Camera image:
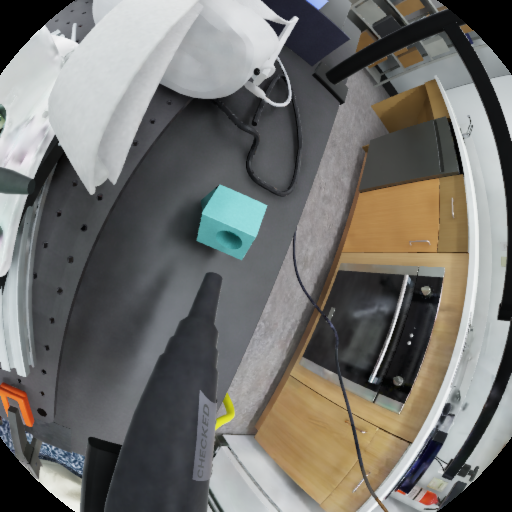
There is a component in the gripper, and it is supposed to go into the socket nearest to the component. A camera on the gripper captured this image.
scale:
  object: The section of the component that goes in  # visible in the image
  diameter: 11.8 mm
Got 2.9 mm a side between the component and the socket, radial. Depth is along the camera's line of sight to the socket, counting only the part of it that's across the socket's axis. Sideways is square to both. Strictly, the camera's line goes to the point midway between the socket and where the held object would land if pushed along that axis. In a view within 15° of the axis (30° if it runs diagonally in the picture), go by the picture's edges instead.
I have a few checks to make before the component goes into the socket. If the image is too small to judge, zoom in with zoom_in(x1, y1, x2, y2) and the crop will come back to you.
zoom_in(140, 210, 300, 370)
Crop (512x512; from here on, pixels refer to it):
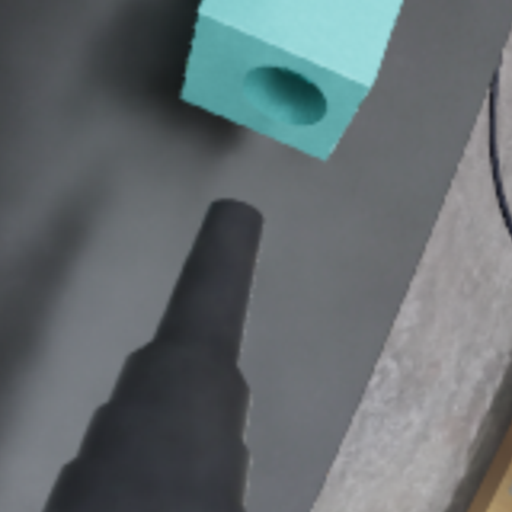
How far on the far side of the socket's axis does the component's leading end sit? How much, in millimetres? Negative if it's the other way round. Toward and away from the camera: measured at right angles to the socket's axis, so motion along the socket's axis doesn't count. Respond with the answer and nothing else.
-4.3
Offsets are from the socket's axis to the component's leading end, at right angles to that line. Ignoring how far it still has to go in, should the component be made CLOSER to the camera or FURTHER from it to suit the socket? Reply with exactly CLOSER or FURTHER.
FURTHER
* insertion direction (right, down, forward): [0.26, -0.79, 0.55]
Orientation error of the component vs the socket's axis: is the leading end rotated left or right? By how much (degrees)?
left, 5.0°
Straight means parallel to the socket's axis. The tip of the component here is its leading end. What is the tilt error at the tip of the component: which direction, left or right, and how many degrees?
Left, 5.0°
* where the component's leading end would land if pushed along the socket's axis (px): (291, 86)
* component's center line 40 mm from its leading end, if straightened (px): (146, 442)
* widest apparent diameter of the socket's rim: 90 px
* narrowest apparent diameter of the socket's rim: 52 px
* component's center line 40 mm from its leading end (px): (171, 446)
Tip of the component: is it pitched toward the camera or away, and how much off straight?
Away, 6.2°
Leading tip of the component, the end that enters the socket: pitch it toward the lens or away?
Toward the lens
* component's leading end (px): (236, 216)
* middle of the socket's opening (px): (284, 97)
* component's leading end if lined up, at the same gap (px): (229, 224)
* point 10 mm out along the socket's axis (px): (266, 137)
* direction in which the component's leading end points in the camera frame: [0.14, -0.77, 0.62]
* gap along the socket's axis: 29.1 mm
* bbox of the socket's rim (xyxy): [242, 65, 327, 125]
